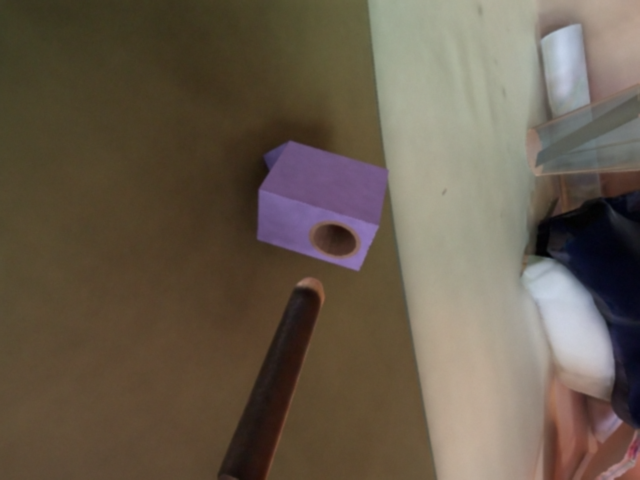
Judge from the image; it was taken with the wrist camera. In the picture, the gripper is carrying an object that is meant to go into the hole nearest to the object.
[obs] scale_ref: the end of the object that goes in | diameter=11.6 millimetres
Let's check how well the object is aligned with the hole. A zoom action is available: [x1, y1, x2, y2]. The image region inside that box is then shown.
[170, 140, 420, 390]
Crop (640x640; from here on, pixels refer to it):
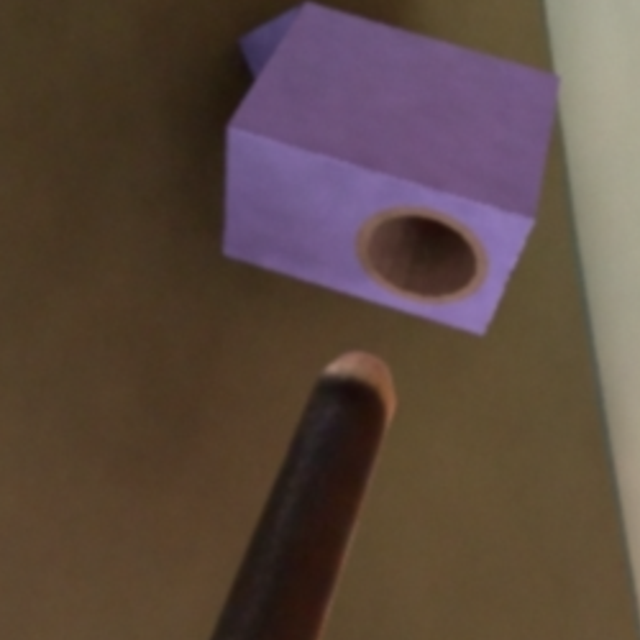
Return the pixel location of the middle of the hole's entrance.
(420, 257)
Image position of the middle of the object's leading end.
(363, 368)
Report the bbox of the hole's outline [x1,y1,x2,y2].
[366, 215, 476, 296]
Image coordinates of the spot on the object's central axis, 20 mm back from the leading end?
(318, 492)
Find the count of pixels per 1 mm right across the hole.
6.5
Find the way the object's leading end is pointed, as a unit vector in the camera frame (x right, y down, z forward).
[0.27, -0.69, 0.67]
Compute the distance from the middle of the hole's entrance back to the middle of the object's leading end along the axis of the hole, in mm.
18.9
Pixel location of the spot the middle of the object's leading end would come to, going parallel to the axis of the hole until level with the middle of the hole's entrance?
(395, 273)
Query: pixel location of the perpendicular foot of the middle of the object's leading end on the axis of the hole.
(391, 354)
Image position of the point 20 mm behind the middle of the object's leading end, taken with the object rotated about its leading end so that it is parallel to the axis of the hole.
(321, 494)
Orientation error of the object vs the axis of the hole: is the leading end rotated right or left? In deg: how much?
1.3° right
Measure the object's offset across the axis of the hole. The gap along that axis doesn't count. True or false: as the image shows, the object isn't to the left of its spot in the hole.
False
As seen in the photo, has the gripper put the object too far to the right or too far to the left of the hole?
It has put it too far to the left.
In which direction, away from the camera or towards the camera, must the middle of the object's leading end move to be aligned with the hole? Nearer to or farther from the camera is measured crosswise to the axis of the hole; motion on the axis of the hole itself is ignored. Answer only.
Towards
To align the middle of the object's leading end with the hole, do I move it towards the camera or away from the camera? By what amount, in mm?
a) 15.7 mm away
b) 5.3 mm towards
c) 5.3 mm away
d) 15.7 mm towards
b
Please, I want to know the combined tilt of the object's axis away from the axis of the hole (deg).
1.3
